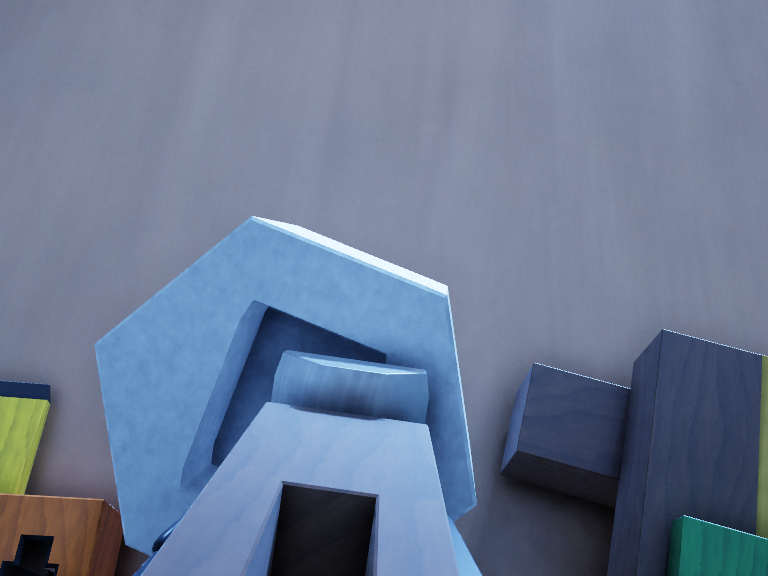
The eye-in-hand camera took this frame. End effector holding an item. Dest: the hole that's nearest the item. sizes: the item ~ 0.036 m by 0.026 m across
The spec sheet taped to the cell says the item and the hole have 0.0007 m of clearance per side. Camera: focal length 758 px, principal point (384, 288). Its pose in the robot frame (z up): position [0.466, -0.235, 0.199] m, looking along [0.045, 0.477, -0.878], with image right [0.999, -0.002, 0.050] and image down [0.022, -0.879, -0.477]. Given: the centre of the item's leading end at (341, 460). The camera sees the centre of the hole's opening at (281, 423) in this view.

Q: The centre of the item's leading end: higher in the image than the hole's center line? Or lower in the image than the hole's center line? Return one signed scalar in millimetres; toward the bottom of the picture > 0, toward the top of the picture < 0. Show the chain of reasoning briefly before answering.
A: Leading end at (341, 460), hole at (281, 423)
Gap along the axis ≈ 2.3 mm
Pushed straight in, it lands at (343, 457)
Its miss has a component of 32.0 px toward the bottom of the picture
Scale that way ≈ 5.6 px/mm
Offset = 32.0 / 5.6 = 5.7 mm
So: 5.7

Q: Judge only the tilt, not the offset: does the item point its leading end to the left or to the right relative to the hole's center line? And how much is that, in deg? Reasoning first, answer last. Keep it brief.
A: Leading end at (341, 460)
30 mm back along its center line: (328, 527)
If it were straight, that would be at (310, 520)
The difference has a component of 17.8 px to the right
At about 7.39 px/mm, that's 17.8 / 7.39 = 2.4 mm
Its back end leans asin(2.4 / 30) = 5° that way, so its leading end points to the left
So: left, 5°

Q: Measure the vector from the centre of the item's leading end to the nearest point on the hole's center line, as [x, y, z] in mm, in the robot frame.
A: [-11.1, 5.4, 1.6]

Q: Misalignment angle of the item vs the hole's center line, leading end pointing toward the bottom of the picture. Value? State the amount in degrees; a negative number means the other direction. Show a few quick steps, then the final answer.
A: Leading end at (341, 460)
30 mm back along its center line: (328, 527)
If it were straight, that would be at (310, 520)
The difference has a component of 6.4 px toward the bottom of the picture
At about 7.37 px/mm, that's 6.4 / 7.37 = 0.9 mm
Its back end leans asin(0.9 / 30) = 2° that way, so its leading end points toward the top of the picture
So: -2

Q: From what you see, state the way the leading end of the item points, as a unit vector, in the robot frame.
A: [0.05, 0.54, -0.84]

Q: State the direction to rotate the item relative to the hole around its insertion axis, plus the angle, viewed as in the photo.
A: clockwise, 14°

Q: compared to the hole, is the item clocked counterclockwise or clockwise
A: counterclockwise
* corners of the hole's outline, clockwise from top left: (248, 297), (391, 356), (314, 549), (174, 489)
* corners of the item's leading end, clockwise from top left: (281, 347), (431, 369), (400, 570), (253, 550)
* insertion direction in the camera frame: [0.08, -0.04, 1.00]
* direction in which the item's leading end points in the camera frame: [0.00, -0.07, 1.00]
